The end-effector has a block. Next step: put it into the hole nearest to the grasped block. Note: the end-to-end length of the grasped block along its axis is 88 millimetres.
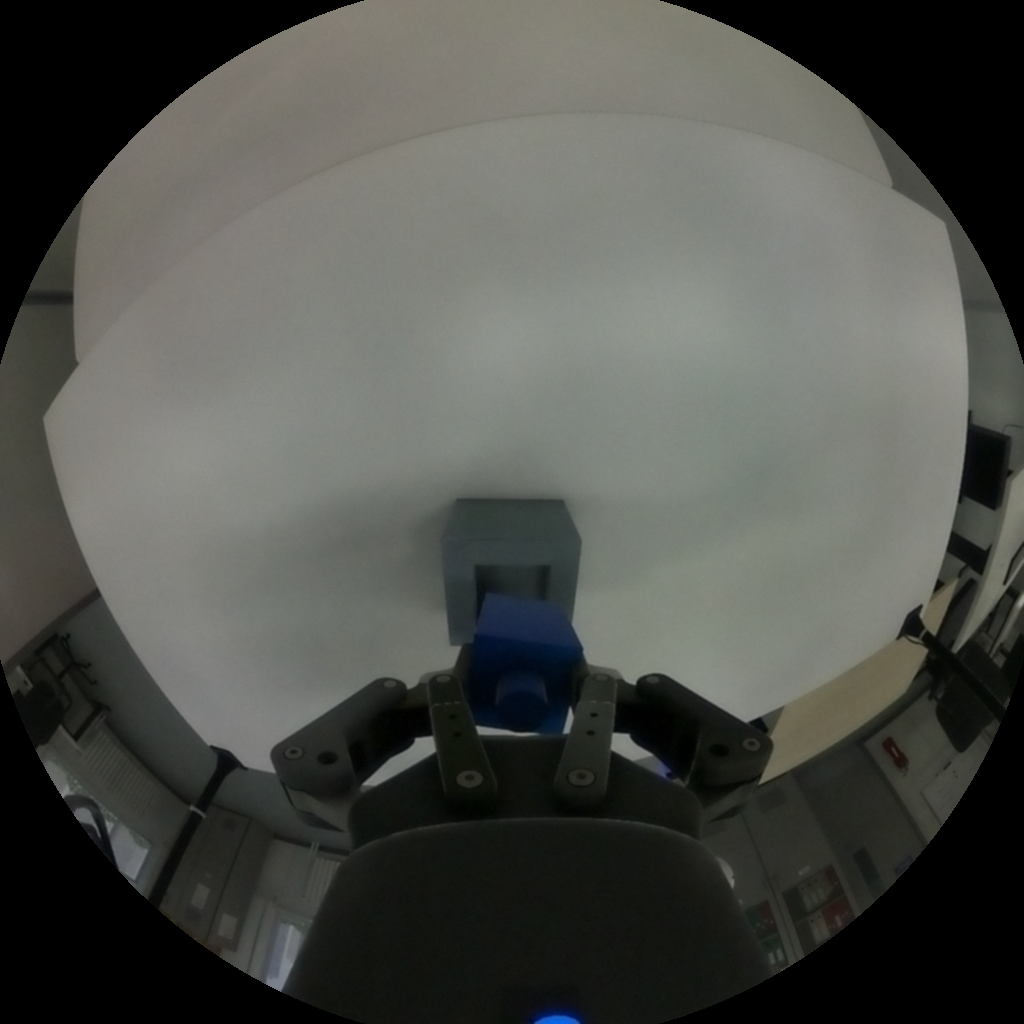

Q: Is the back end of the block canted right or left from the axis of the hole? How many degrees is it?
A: 0.4° left
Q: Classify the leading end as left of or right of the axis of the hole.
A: right
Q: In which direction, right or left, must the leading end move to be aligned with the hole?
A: left
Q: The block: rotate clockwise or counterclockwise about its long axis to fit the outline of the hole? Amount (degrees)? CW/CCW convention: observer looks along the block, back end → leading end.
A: 8.1° counterclockwise
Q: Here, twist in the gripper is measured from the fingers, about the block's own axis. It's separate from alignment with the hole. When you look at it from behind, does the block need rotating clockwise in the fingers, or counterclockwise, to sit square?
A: counterclockwise
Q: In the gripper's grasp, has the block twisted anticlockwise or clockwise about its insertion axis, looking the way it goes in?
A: Clockwise
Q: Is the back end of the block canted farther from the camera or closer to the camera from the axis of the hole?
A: closer
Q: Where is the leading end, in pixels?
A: (518, 633)
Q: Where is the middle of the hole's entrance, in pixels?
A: (511, 597)
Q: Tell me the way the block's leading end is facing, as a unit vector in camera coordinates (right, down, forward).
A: [0.00, -0.02, 1.00]
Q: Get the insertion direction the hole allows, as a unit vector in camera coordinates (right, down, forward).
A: [-0.02, -0.35, 0.94]
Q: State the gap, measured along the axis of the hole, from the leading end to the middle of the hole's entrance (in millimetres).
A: 39.1
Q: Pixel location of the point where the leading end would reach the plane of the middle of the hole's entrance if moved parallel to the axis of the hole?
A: (516, 597)
